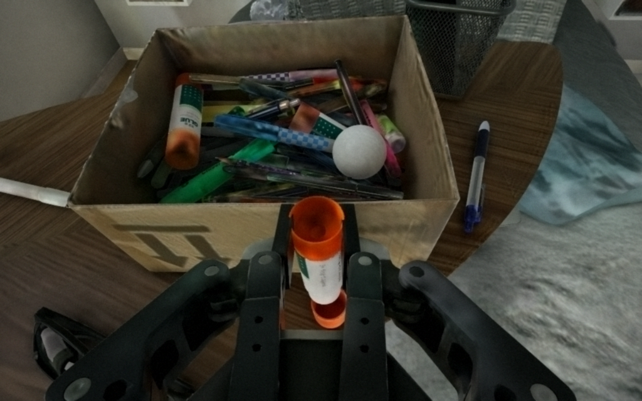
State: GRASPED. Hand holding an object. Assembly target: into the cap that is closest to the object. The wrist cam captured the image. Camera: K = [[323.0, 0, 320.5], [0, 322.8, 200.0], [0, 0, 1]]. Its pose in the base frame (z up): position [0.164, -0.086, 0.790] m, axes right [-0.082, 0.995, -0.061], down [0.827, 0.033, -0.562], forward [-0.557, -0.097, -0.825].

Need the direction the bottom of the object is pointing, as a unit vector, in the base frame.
[-0.01, -0.02, -1.00]

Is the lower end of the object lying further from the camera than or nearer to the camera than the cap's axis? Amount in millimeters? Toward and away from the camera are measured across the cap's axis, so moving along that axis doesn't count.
further, 8.6 mm

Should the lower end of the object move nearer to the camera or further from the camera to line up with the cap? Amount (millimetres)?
nearer, 8.6 mm

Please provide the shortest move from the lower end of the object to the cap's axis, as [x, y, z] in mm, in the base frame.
[7.9, 3.9, 0.0]

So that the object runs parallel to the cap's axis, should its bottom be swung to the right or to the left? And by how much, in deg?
right, 1°

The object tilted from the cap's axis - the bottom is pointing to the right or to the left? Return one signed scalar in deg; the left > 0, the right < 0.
1

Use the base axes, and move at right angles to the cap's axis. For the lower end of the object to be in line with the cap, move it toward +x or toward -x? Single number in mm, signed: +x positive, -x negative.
7.9

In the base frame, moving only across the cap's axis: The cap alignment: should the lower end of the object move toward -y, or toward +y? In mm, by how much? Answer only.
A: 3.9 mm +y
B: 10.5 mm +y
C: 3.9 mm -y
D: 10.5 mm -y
A

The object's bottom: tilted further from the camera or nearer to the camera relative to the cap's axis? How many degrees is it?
further, 1°

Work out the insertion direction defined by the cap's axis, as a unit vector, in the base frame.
[0.00, 0.00, -1.00]
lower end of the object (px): (324, 287)
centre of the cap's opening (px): (329, 301)
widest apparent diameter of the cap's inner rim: 34 px
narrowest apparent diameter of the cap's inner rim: 33 px
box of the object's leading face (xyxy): [307, 272, 340, 304]
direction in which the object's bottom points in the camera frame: [0.05, 0.55, 0.83]
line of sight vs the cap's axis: 17°
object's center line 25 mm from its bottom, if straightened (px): (322, 274)
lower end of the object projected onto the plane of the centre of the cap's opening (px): (324, 290)
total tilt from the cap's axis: 1°
